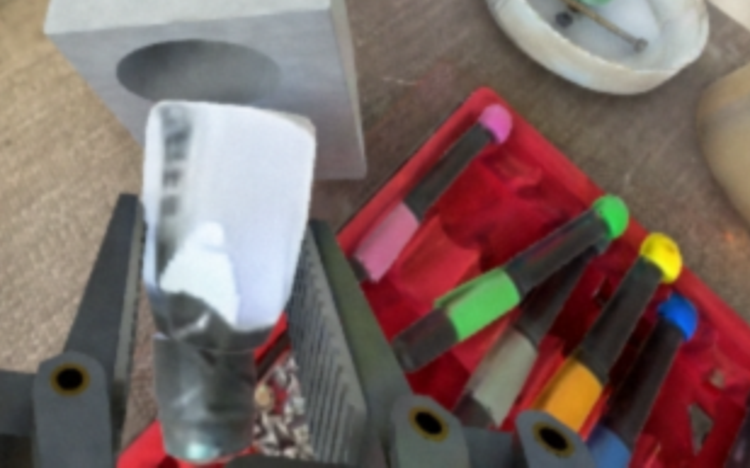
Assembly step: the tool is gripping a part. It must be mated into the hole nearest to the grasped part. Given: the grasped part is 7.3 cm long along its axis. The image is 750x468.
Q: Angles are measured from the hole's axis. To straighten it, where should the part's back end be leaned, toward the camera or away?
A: It should be leaned toward the camera.

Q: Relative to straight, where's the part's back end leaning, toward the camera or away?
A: It's leaning away from the camera.

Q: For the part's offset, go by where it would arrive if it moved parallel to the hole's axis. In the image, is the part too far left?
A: No

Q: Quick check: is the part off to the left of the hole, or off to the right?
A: It's off to the right.

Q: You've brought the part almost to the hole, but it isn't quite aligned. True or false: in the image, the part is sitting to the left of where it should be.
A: False

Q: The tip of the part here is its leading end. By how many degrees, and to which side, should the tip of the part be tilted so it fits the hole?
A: 4° to the left

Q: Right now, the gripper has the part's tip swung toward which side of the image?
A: Right

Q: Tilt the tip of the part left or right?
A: Left

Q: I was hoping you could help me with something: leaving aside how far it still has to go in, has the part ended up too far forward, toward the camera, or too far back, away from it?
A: back

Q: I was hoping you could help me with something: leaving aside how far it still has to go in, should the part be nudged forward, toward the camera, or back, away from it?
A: forward
